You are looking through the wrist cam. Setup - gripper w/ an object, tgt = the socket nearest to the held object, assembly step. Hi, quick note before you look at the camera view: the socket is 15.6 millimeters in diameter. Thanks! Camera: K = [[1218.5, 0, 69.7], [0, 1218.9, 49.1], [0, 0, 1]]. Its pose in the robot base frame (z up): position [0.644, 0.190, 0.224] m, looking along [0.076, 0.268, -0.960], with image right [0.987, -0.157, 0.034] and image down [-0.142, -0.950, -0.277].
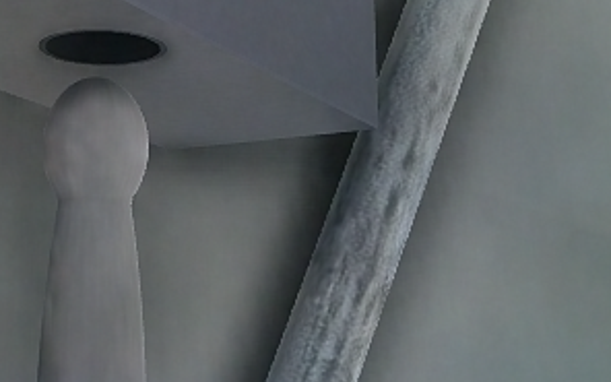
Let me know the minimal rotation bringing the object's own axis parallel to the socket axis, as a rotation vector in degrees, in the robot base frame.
[0, 0, -1]
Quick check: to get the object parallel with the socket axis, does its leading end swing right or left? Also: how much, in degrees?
1 deg right
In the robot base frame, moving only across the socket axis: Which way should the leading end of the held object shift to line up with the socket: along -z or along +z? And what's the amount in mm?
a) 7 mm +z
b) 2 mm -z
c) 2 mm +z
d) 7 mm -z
a
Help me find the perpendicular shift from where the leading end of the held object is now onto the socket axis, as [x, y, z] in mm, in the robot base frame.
[0.3, -0.1, 7.4]
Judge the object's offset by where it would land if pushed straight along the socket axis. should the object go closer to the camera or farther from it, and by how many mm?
closer to the camera, 7 mm
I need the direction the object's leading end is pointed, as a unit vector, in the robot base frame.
[0.18, 0.98, 0.00]
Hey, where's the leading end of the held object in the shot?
(96, 78)
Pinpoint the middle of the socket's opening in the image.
(102, 48)
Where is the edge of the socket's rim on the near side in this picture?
(103, 31)
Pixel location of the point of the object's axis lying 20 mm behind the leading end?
(94, 220)
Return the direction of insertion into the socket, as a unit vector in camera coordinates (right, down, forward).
[0.04, -0.96, 0.28]
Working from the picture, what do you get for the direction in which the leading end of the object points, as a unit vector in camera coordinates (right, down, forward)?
[0.02, -0.96, 0.27]
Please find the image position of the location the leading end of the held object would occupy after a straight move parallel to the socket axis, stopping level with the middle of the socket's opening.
(96, 62)
